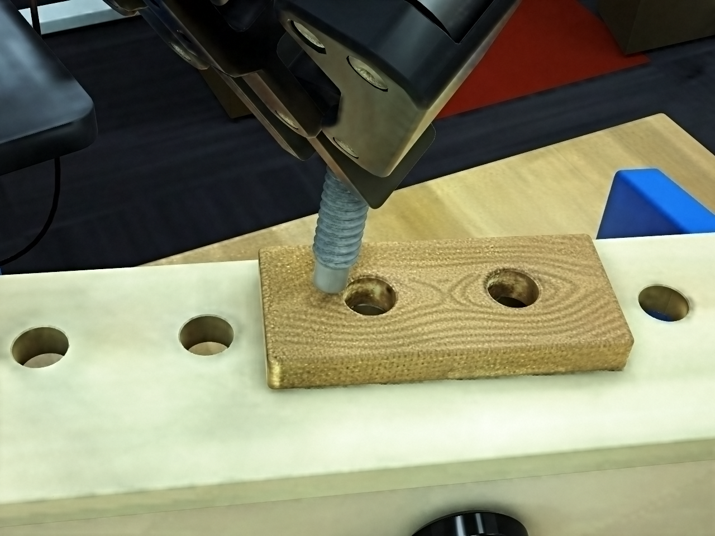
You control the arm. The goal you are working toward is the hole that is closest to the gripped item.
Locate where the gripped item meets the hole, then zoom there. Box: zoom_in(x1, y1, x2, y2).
zoom_in(230, 180, 450, 400)
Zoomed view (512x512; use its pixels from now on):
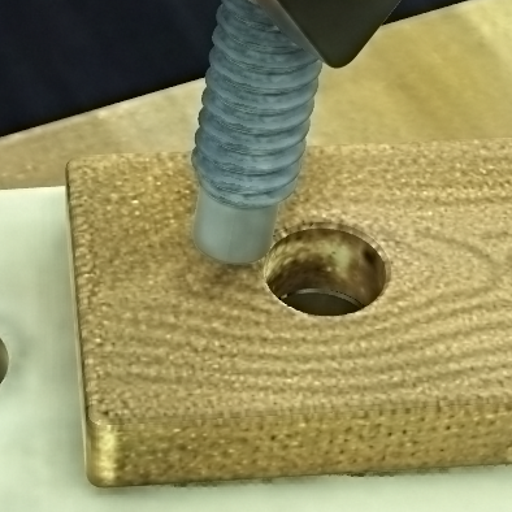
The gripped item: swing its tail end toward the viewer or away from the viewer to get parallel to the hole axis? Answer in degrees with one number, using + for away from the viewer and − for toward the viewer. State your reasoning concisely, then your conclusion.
Leading end at (230, 242)
20 mm back along its center line: (261, 82)
If it were straight, that would be at (238, 98)
The difference has a component of 20.6 px away from the viewer
At about 6.63 px/mm, that's 20.6 / 6.63 = 3.1 mm
Its tail end leans asin(3.1 / 20) = 9° that way, so its leading end points toward the viewer
Final answer: -9
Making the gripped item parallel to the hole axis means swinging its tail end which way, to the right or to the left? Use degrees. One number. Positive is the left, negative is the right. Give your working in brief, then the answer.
Leading end at (230, 242)
20 mm back along its center line: (261, 82)
If it were straight, that would be at (238, 98)
The difference has a component of 21.1 px to the right
At about 10.08 px/mm, that's 21.1 / 10.08 = 2.1 mm
Its tail end leans asin(2.1 / 20) = 6° that way, so its leading end points to the left
Final answer: 6
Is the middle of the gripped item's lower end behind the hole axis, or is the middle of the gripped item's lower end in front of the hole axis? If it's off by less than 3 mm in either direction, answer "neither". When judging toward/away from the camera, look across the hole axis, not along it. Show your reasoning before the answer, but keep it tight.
Leading end at (230, 242), hole at (324, 268)
Gap along the axis ≈ 4.7 mm
Pushed straight in, it lands at (228, 274)
Its miss has a component of 13.5 px toward the viewer
Scale that way ≈ 6.7 px/mm
Offset = 13.5 / 6.7 = 2.0 mm
Final answer: neither
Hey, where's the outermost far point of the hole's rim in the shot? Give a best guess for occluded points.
(327, 225)
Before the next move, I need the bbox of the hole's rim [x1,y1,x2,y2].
[263, 225, 386, 313]
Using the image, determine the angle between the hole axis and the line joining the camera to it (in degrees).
45°
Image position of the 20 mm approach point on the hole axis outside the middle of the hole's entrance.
(338, 128)
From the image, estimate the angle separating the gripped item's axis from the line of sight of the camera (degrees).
54°
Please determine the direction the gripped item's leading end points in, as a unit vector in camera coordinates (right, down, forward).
[-0.17, 0.81, 0.57]
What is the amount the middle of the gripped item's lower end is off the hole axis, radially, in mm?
10.3 mm
